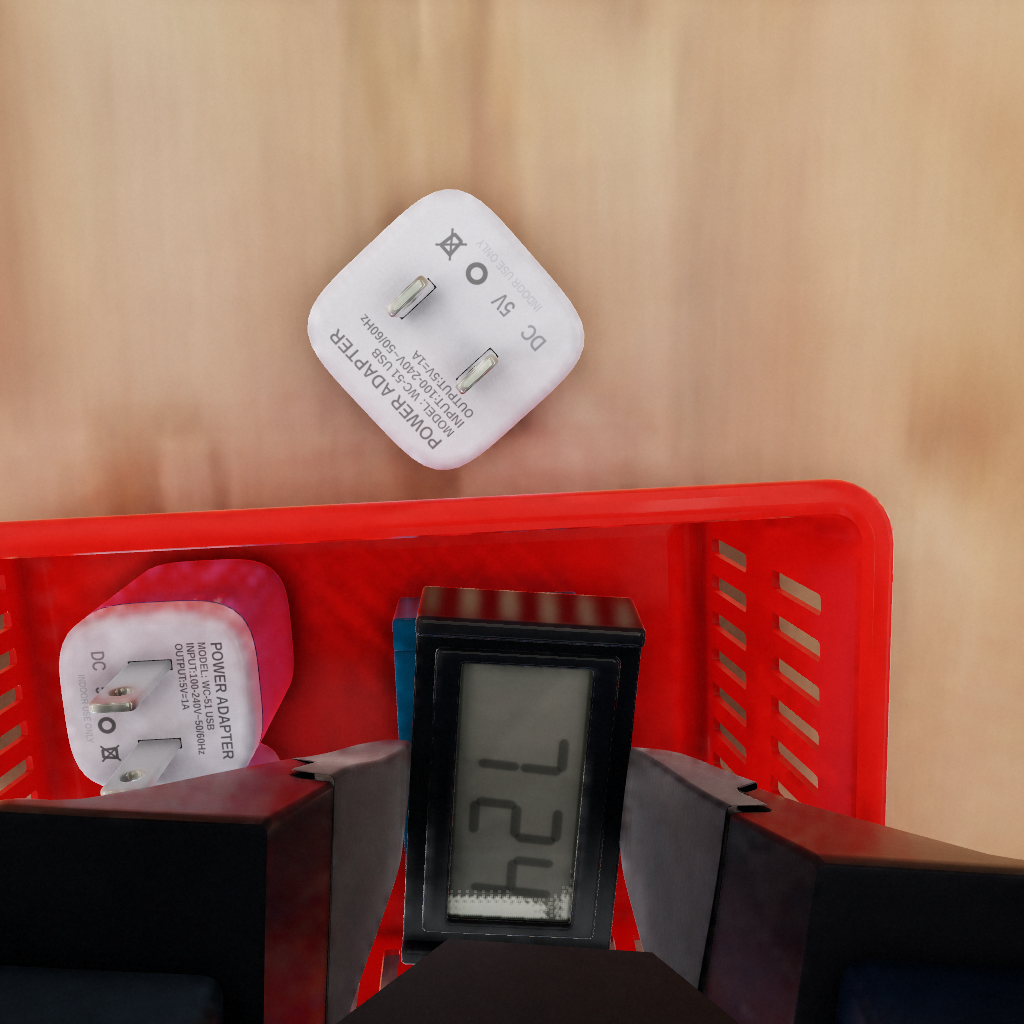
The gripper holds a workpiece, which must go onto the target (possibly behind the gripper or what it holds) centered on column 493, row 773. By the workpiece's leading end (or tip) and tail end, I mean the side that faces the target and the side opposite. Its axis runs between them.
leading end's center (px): (516, 757)
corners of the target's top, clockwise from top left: (390, 618), (585, 611), (589, 918), (406, 926)
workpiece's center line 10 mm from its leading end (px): (517, 789)
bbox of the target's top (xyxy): [390, 611, 589, 926]
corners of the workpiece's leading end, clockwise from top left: (423, 584), (633, 596), (600, 914), (408, 905)
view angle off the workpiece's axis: 29 degrees
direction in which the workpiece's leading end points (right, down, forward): [-0.02, -0.25, 0.97]
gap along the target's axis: 11.7 mm
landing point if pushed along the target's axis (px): (513, 728)
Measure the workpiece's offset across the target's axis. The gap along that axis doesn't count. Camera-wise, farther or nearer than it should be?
Nearer
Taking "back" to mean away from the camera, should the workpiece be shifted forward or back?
back
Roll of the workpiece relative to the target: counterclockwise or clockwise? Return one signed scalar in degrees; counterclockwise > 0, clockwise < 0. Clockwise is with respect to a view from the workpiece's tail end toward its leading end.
-5
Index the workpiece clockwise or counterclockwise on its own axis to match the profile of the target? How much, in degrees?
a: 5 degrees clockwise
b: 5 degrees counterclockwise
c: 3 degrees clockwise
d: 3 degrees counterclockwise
b
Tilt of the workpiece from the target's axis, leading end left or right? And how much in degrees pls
right, 1 degree
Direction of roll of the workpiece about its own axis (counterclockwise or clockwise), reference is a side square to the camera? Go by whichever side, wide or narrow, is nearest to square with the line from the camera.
clockwise
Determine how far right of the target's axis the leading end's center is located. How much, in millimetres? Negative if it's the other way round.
4.0
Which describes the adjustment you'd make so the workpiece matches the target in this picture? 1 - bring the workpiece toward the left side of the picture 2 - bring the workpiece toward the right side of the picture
1
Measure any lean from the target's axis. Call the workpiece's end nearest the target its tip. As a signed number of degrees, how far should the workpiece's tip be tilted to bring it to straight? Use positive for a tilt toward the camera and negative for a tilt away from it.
-3°
